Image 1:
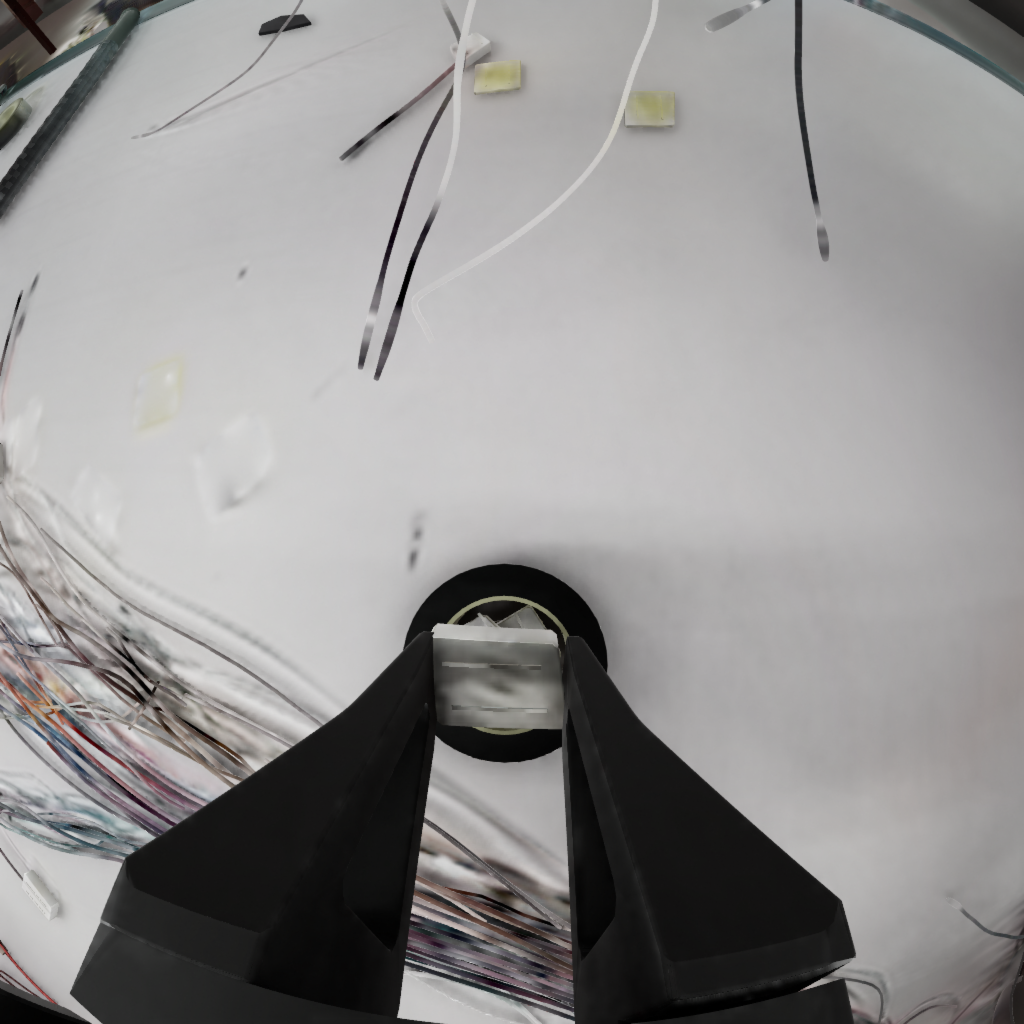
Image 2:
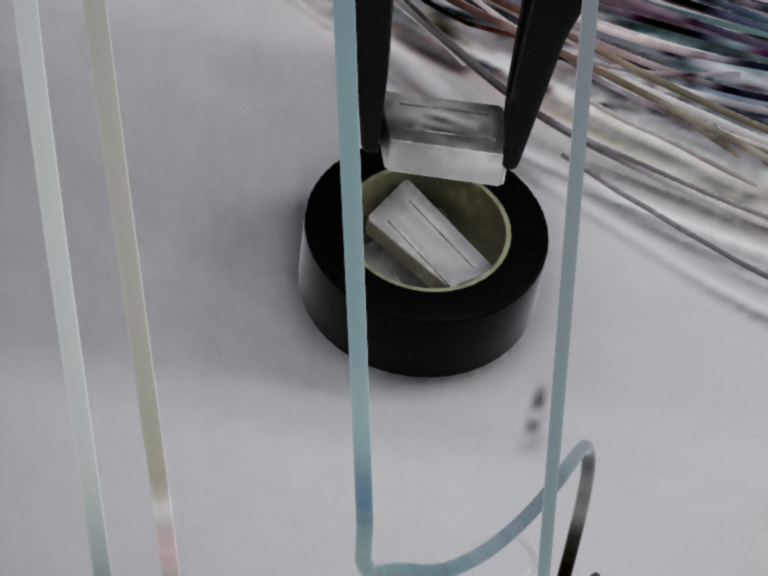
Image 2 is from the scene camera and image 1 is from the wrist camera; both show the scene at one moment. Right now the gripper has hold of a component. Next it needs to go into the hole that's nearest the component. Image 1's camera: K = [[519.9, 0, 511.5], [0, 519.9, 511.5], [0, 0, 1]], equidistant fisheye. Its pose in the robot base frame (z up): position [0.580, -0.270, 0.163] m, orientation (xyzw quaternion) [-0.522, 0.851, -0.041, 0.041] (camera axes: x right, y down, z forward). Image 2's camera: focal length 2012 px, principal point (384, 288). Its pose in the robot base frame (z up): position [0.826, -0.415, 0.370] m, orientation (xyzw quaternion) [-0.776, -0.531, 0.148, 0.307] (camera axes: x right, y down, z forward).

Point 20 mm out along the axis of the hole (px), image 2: (437, 167)
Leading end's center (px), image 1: (501, 668)
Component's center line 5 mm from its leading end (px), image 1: (500, 678)

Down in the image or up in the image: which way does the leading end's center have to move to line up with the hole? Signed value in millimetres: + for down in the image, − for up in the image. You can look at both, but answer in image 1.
+5

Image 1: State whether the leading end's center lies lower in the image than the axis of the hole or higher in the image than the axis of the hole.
Higher

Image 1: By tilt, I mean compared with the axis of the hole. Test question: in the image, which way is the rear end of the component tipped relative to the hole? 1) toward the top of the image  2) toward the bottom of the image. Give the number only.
2
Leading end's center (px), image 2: (438, 154)
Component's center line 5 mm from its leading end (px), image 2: (441, 135)
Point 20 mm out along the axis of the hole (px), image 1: (500, 682)
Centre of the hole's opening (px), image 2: (427, 226)
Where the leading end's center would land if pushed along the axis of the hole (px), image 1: (506, 648)
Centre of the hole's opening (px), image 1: (504, 667)
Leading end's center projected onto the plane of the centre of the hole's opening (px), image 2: (423, 242)
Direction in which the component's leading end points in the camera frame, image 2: [-0.11, 0.80, 0.59]
